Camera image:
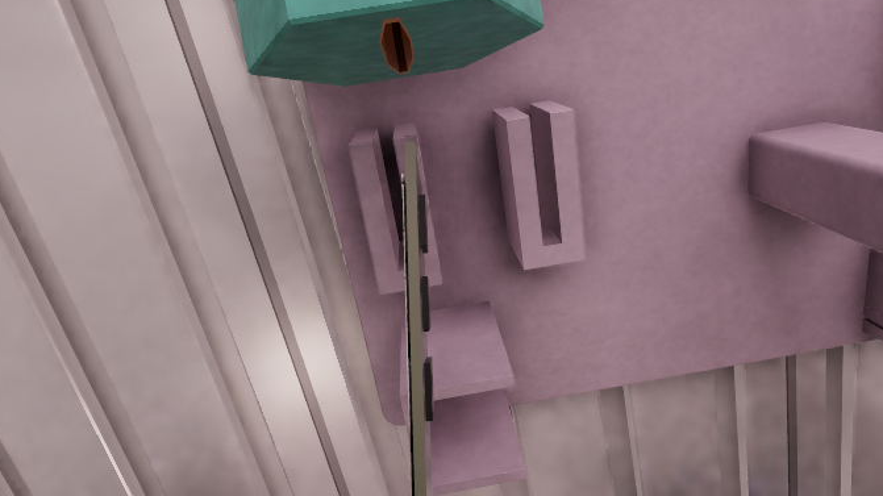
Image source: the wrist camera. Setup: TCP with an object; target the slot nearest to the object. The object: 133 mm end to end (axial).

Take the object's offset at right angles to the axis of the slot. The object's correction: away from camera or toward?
Toward the camera.

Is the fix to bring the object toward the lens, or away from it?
Toward the lens, 6.9 mm.

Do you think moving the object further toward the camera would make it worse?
No

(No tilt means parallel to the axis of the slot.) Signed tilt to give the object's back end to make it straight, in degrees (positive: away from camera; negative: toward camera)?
+13°

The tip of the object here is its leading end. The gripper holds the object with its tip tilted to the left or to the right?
The tip is tilted to the right.

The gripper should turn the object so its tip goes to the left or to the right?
So the tip goes to the left.

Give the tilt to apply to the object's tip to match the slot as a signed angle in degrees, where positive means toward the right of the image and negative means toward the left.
-8°
